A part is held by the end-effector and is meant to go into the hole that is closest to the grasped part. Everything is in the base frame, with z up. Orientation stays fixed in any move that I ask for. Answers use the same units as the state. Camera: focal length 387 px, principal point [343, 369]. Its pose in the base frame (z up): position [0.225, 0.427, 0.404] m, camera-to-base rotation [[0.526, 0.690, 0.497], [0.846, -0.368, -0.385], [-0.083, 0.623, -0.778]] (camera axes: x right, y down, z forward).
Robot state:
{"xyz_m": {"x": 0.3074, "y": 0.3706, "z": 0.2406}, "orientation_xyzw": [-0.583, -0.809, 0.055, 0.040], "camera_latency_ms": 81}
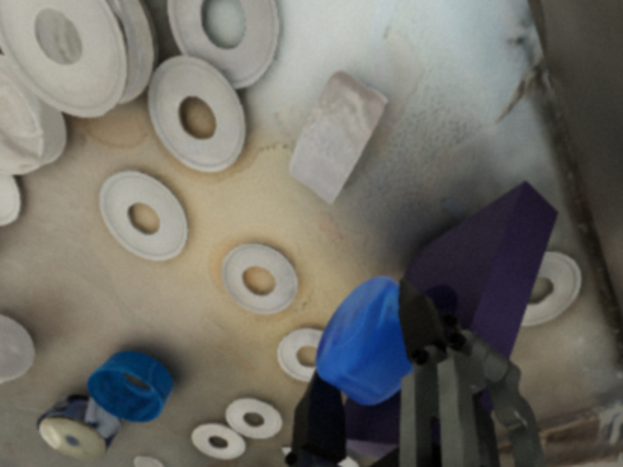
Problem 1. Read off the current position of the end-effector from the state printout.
{"x": 0.3074, "y": 0.3706, "z": 0.2406}
